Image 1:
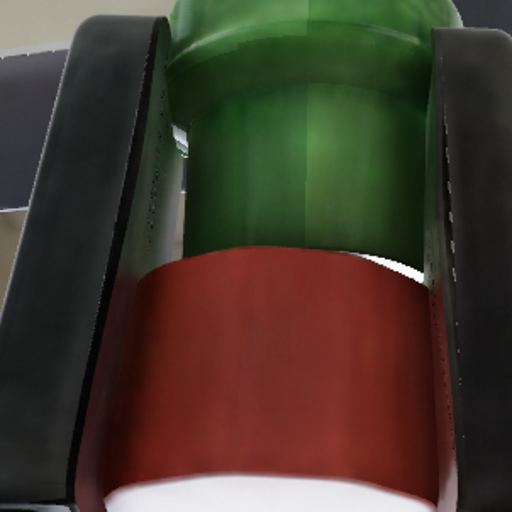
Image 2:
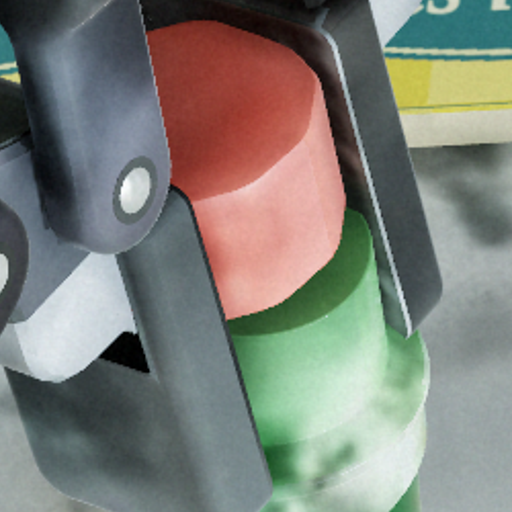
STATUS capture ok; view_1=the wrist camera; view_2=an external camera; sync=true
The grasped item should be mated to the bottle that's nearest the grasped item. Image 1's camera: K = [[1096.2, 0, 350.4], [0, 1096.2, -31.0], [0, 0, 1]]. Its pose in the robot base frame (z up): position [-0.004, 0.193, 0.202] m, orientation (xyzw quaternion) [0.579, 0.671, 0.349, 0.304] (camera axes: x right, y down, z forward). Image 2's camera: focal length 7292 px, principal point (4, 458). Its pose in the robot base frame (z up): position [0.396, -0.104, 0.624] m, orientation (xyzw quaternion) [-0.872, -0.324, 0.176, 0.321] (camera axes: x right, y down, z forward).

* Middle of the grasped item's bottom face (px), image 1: (283, 314)
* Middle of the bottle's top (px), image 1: (310, 295)
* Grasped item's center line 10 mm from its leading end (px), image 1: (276, 455)
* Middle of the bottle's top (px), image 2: (254, 251)
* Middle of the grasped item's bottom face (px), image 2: (210, 232)
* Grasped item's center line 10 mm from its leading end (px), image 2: (191, 147)
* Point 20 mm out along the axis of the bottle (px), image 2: (236, 86)
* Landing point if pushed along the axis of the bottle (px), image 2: (212, 252)
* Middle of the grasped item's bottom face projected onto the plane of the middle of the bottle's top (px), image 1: (285, 282)
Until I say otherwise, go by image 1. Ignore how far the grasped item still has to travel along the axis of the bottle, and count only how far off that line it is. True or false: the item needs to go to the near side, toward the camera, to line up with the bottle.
False
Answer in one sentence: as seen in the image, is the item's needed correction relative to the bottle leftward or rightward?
Its needed correction is rightward.
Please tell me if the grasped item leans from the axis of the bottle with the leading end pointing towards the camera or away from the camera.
Away
